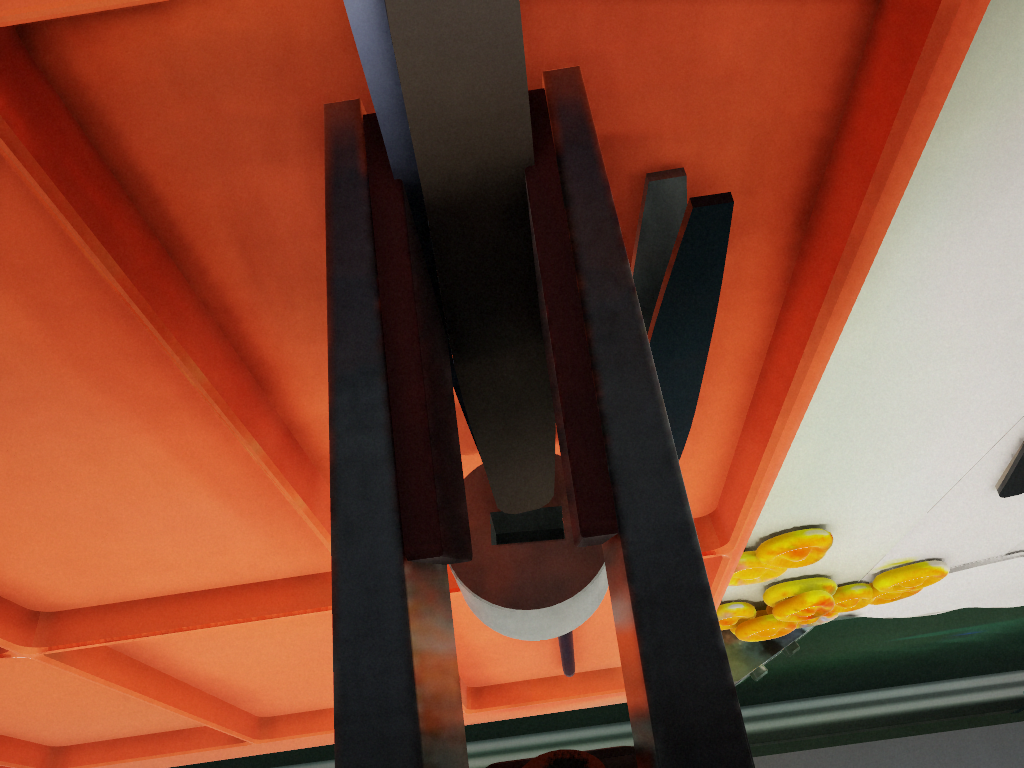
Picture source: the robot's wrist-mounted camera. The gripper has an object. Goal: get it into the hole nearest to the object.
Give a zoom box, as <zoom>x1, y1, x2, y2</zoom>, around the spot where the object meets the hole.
<zoom>440, 400, 610, 570</zoom>
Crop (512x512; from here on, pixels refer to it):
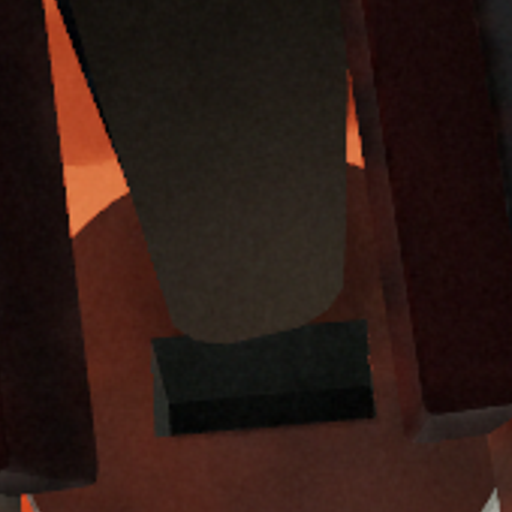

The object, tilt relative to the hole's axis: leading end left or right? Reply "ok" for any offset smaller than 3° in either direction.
ok

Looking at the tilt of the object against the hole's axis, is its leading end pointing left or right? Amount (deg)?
0°

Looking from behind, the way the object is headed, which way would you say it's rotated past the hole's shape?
Counterclockwise.

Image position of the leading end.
(257, 309)

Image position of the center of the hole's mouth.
(261, 377)

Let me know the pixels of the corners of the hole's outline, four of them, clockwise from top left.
(150, 337), (366, 318), (376, 417), (154, 437)

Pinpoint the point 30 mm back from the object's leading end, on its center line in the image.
(205, 37)

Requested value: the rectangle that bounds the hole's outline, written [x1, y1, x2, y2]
[150, 318, 376, 437]

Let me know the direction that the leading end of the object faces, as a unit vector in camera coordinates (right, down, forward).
[0.09, 0.55, 0.83]

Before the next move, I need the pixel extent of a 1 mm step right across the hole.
16.5
